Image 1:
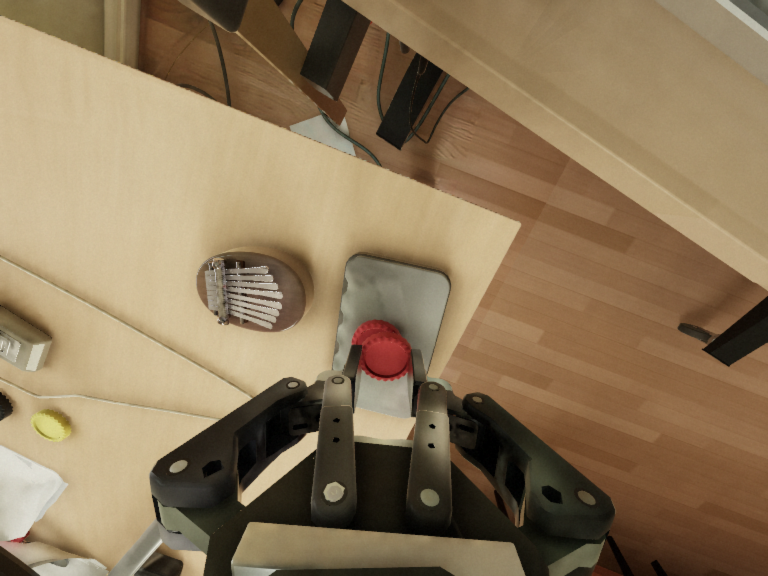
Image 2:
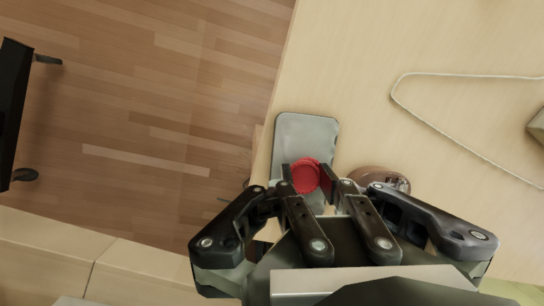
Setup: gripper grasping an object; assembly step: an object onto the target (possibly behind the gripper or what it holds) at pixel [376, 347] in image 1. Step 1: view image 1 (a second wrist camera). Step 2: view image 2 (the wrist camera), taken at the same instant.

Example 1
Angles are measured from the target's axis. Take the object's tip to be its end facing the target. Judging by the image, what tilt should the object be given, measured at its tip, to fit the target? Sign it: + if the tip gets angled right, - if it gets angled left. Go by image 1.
5°

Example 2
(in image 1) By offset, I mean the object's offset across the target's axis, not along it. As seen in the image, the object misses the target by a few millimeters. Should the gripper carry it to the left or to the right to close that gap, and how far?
To the left, 7 mm

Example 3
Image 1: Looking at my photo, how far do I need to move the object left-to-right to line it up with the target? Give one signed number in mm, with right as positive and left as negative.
-7 mm

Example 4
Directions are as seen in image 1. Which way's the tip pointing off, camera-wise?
Toward the camera.

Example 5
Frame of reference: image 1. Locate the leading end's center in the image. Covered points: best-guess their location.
[386, 353]

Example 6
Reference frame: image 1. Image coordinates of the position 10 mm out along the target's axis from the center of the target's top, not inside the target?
[374, 355]

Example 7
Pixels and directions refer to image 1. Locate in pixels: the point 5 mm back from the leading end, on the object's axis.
[385, 359]

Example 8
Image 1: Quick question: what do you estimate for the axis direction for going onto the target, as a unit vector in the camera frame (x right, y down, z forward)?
[0.11, -0.33, 0.94]

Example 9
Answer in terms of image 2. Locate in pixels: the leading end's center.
[302, 176]

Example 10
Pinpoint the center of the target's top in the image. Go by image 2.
[308, 174]

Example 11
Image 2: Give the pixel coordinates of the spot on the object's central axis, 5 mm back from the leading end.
[303, 177]

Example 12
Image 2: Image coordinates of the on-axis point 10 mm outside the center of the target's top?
[311, 177]

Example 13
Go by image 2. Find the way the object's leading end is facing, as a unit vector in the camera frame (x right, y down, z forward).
[-0.01, -0.18, 0.98]

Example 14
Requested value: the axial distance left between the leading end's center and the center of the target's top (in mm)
5 mm

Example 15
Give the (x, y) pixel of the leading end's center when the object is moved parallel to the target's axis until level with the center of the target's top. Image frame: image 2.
[301, 173]

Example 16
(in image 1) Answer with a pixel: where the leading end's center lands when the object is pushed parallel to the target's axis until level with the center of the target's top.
[387, 348]
